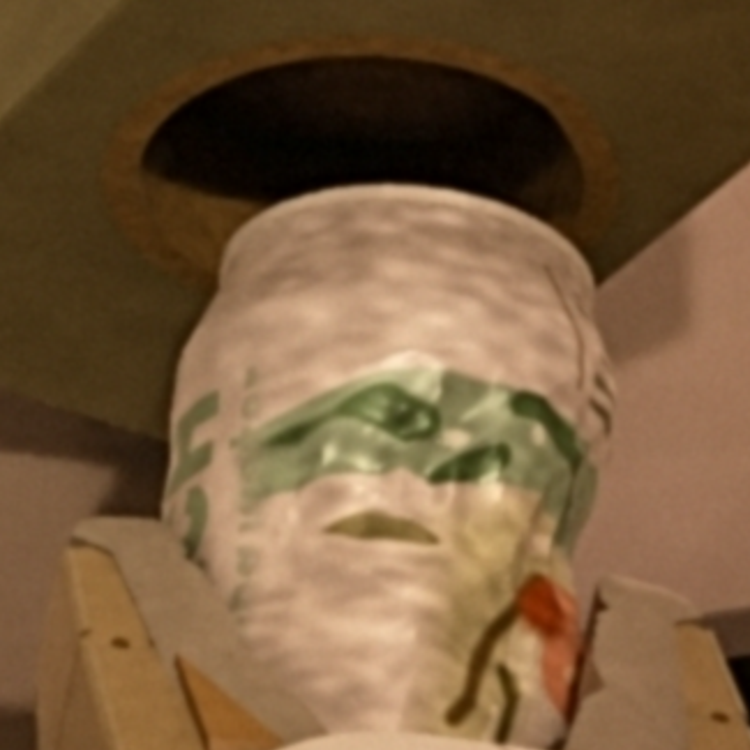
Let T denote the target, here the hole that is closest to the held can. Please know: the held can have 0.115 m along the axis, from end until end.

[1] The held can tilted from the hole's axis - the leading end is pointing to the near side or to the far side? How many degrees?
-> Near side, 3 degrees
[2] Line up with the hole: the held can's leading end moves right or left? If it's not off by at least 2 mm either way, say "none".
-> Left
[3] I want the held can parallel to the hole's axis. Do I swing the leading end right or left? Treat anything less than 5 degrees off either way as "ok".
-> ok
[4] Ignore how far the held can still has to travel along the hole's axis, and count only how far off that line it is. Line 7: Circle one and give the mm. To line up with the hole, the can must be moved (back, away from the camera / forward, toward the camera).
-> Forward, toward the camera, 9.1 mm
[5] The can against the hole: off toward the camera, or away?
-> away
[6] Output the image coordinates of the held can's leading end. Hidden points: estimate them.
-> (407, 278)
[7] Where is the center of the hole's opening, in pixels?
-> (363, 184)
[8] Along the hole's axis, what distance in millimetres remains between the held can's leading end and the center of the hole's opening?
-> 10.5 mm
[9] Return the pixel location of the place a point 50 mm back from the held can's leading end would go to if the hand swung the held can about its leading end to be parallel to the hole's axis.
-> (406, 575)
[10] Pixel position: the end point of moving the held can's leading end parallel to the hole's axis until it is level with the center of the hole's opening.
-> (407, 218)
